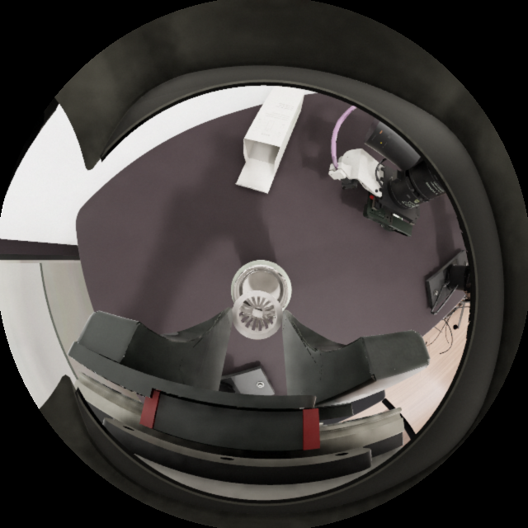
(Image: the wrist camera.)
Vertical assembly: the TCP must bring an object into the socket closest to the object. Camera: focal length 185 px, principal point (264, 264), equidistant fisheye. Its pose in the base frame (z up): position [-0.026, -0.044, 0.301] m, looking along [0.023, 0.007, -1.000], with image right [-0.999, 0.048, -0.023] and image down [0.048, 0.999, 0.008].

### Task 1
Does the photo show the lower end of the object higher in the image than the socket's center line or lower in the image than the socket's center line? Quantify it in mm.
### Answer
lower, 16 mm
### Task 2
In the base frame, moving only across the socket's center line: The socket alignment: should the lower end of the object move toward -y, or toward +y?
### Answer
-y
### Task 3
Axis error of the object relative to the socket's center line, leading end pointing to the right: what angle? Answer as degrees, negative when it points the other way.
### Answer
-0.4
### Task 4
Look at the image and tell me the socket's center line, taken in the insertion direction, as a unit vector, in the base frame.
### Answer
[0.00, 0.00, -1.00]
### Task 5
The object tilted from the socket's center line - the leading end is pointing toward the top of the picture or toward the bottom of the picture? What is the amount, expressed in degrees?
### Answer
down, 0.7 degrees
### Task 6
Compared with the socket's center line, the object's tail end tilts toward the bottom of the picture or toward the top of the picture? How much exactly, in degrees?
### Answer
up, 0.7 degrees
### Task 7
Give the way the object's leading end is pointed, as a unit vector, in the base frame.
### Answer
[0.01, 0.01, -1.00]
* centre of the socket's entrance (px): (260, 293)
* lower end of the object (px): (257, 311)
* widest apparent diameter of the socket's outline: 53 px
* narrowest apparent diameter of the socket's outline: 51 px
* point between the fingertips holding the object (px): (257, 307)
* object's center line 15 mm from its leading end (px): (257, 315)
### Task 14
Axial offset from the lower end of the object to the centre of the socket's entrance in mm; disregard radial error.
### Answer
Can't tell exactly when looking along the axis: about 0 to 7 mm. A look from the side would help.
